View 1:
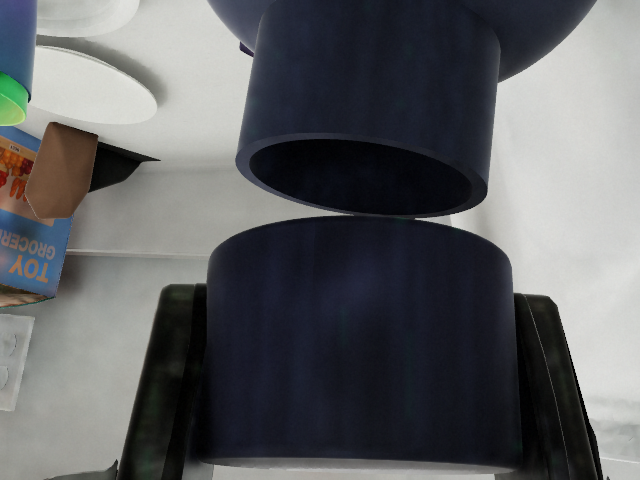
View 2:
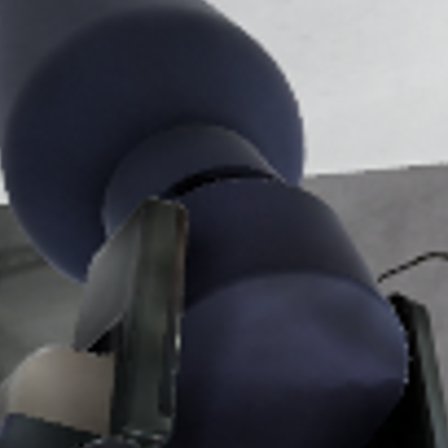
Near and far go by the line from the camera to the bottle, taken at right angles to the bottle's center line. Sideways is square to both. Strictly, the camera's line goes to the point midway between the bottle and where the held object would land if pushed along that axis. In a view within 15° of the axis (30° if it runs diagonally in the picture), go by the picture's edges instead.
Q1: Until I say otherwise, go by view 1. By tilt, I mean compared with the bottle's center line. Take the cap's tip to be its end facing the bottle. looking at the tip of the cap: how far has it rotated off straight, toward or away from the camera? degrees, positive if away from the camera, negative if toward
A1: +6°

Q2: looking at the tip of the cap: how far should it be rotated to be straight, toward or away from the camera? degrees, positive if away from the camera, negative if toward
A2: -6°

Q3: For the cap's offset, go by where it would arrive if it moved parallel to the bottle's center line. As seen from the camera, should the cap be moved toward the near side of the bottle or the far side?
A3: near

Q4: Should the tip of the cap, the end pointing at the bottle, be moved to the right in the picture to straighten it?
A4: Yes

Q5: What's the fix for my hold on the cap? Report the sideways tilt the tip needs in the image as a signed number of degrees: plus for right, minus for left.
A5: 6°

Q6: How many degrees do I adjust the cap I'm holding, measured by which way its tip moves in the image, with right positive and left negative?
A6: 6°

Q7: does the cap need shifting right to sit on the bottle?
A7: no

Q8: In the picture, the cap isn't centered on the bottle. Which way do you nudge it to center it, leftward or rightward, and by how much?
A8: Leftward, 1.4 mm
